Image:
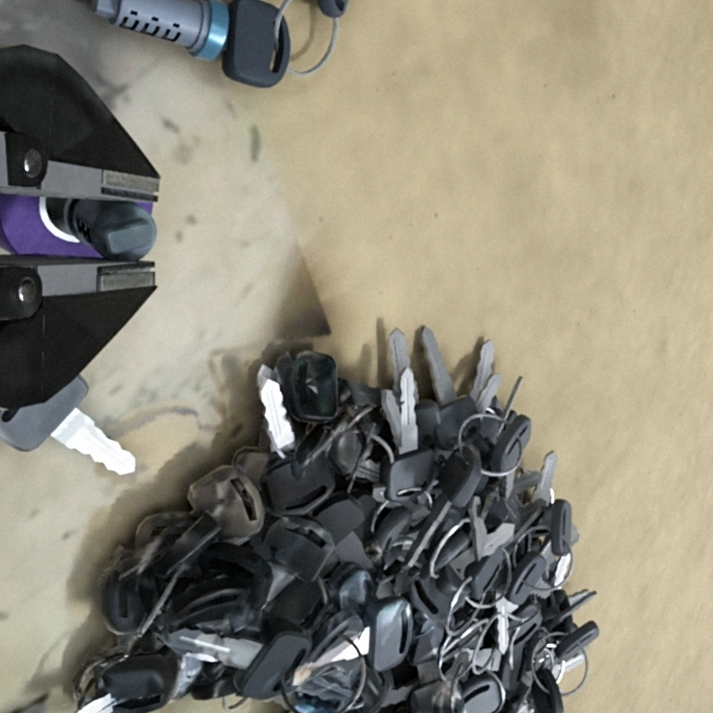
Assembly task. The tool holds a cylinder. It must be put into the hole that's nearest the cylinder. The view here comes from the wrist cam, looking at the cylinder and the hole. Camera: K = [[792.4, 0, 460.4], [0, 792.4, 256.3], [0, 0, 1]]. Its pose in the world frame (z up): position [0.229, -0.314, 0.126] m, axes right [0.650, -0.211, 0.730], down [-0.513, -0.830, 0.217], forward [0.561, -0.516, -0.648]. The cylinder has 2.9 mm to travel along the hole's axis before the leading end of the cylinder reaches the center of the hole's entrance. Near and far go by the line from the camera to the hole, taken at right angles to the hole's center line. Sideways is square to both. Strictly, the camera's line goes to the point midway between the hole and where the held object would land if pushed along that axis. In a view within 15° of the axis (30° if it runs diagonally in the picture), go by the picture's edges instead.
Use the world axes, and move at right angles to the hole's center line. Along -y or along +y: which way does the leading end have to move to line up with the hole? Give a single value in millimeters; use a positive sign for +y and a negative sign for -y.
2.9

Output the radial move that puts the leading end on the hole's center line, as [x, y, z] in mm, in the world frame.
[-1.5, 2.9, 0.0]

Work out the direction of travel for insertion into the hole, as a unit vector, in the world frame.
[0.00, 0.00, -1.00]

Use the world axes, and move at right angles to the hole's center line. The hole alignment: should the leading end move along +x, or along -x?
-x

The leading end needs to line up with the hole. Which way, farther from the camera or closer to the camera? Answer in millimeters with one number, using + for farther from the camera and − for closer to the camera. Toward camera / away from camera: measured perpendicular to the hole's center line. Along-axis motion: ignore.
-3.3

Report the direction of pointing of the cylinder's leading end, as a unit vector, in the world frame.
[0.18, -0.13, -0.97]

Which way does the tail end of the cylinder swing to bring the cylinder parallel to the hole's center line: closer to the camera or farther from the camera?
farther

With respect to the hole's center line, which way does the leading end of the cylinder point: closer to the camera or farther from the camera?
farther
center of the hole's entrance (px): [81, 203]
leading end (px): [99, 213]
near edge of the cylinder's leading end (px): [66, 199]
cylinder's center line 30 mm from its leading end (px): [129, 237]
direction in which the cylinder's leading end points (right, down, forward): [-0.57, -0.20, 0.80]
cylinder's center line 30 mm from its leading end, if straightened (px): [163, 240]
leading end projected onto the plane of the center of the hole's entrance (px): [93, 211]
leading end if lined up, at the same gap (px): [87, 205]
